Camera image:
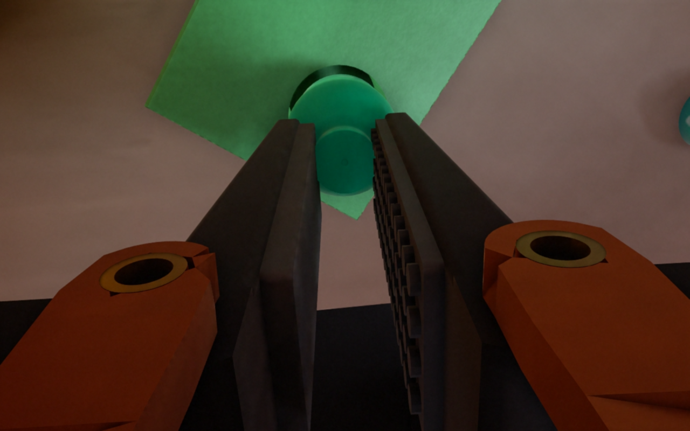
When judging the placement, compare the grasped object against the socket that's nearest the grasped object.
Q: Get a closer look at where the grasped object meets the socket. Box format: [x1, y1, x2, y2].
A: [240, 30, 420, 210]
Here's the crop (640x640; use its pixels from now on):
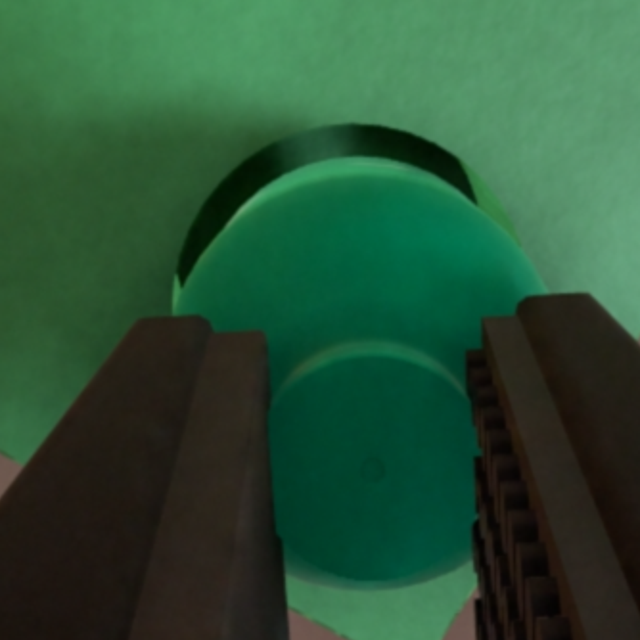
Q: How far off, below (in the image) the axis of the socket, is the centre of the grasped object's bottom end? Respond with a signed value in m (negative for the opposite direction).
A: 0.0005
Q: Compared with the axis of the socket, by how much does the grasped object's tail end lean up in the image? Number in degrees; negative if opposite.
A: 1
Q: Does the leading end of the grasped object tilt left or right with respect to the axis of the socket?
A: Right
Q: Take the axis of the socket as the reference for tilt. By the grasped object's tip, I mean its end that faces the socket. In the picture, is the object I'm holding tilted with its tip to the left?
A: No
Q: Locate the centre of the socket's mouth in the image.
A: (352, 307)
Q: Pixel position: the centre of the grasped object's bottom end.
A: (358, 320)
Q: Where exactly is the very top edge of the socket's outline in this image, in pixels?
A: (351, 123)
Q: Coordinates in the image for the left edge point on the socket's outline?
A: (172, 311)
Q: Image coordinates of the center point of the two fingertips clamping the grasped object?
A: (374, 507)
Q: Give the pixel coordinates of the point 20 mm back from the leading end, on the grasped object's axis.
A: (364, 382)
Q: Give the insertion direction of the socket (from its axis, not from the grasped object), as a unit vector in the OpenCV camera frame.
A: [-0.09, -0.37, 0.92]
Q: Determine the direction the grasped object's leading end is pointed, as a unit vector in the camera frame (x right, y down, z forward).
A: [-0.03, -0.36, 0.93]
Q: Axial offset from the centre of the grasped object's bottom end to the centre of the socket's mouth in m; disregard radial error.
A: Unclear when looking along the axis: roughly 0.0000 to 0.0120 m. A side view would help.
